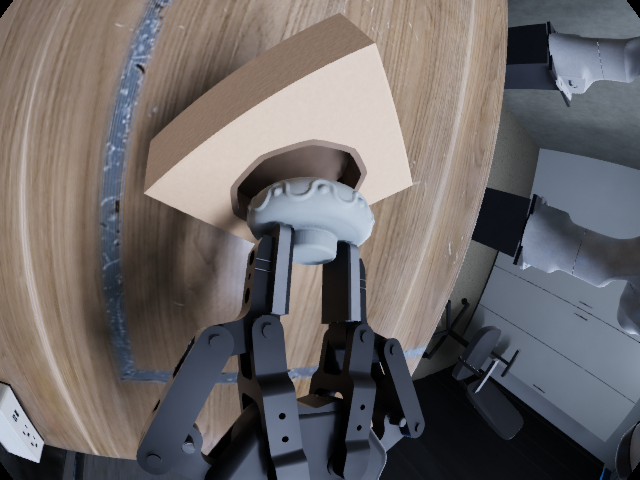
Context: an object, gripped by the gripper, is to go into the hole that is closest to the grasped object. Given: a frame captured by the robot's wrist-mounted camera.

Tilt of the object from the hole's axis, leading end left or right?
right
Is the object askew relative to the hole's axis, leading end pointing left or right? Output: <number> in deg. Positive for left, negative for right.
-18
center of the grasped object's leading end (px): (310, 208)
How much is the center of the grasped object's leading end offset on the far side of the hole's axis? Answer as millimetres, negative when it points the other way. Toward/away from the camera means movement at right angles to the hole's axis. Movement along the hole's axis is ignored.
+1.3
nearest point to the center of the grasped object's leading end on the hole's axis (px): (305, 208)
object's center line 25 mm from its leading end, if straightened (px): (325, 252)
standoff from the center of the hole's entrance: 10.4 mm
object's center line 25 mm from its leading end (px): (308, 254)
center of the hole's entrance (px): (300, 192)
